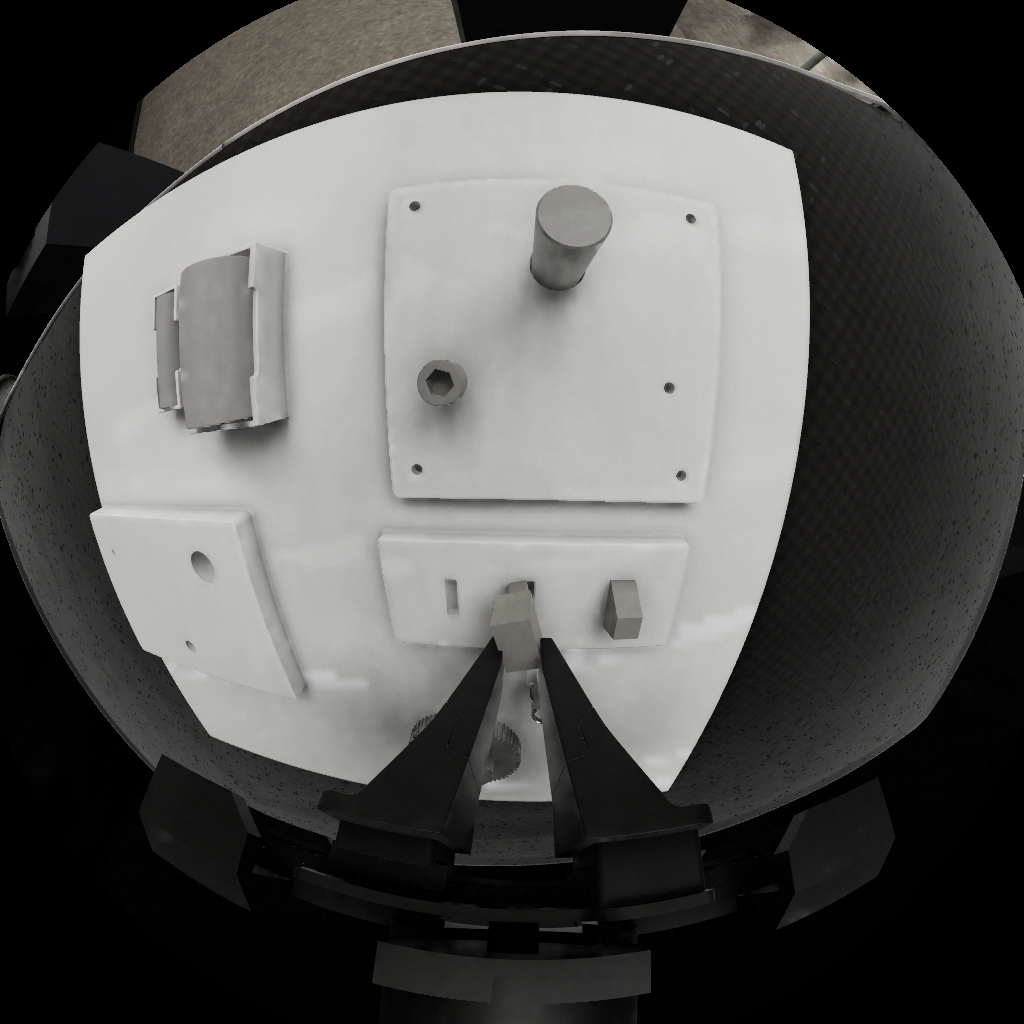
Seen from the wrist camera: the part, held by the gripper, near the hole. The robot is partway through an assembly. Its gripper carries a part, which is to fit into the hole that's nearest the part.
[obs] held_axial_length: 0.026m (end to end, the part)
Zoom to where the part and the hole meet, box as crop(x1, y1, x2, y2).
crop(440, 560, 590, 710)
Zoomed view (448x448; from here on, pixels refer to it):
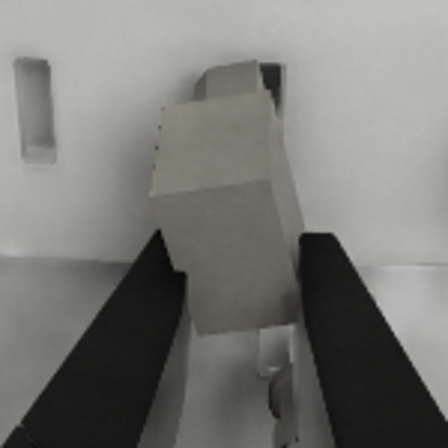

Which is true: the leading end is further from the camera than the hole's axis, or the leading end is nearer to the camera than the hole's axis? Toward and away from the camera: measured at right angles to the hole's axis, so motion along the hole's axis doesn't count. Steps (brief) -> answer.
Leading end at [239, 119], hole at [242, 126]
Gap along the axis ≈ 3.9 mm
Pushed straight in, it lands at [239, 102]
Its miss has a component of 23.9 px nearer to the camera
Scale that way ≈ 6.5 px/mm
Offset = 23.9 / 6.5 = 3.7 mm
=> Nearer

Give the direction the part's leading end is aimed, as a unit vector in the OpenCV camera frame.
[0.05, -0.39, 0.92]

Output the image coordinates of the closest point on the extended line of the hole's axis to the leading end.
[242, 144]
